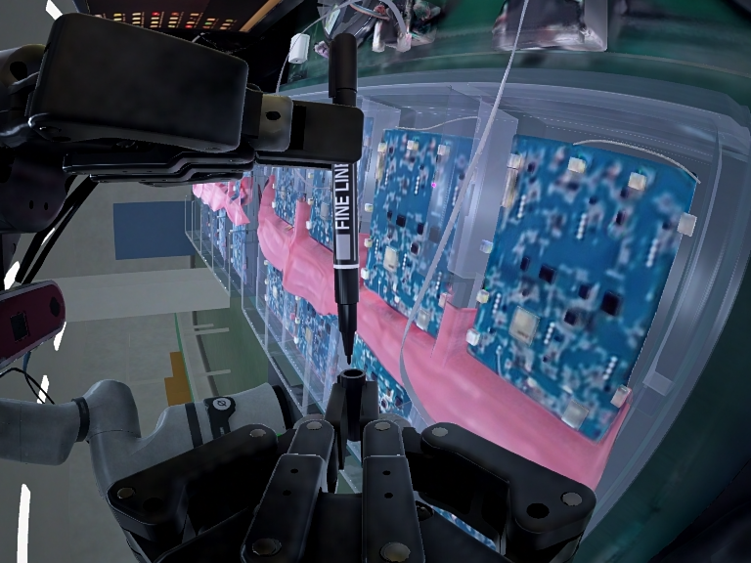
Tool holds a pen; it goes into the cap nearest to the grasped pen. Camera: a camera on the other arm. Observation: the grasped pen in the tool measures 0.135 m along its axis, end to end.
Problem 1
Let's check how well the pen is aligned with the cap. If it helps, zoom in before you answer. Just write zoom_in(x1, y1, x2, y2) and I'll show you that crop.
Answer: zoom_in(300, 290, 410, 400)
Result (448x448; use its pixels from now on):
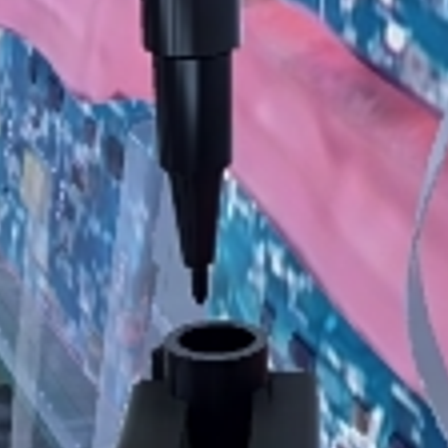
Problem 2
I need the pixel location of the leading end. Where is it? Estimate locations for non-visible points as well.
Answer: (200, 304)
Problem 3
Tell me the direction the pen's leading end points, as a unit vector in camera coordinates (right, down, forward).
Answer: [0.01, 0.99, 0.15]
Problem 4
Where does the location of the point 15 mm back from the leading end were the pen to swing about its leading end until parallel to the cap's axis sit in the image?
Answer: (194, 161)
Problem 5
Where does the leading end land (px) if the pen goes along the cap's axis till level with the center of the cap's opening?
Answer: (202, 358)
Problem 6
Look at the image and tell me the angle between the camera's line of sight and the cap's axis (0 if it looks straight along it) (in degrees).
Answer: 67
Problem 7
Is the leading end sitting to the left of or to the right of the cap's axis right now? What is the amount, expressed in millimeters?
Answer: 1.5 mm left
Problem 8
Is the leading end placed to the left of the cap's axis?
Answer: Yes
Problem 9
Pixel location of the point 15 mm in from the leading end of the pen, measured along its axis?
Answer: (195, 161)
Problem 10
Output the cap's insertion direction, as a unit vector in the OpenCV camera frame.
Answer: [0.02, 0.99, 0.16]
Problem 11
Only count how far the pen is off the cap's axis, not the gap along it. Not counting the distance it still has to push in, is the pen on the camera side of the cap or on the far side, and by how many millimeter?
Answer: On the camera side, 4.5 mm.
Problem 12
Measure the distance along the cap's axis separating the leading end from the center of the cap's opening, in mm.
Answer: 5.9
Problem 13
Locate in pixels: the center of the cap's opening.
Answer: (216, 340)
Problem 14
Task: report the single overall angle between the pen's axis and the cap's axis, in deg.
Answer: 1
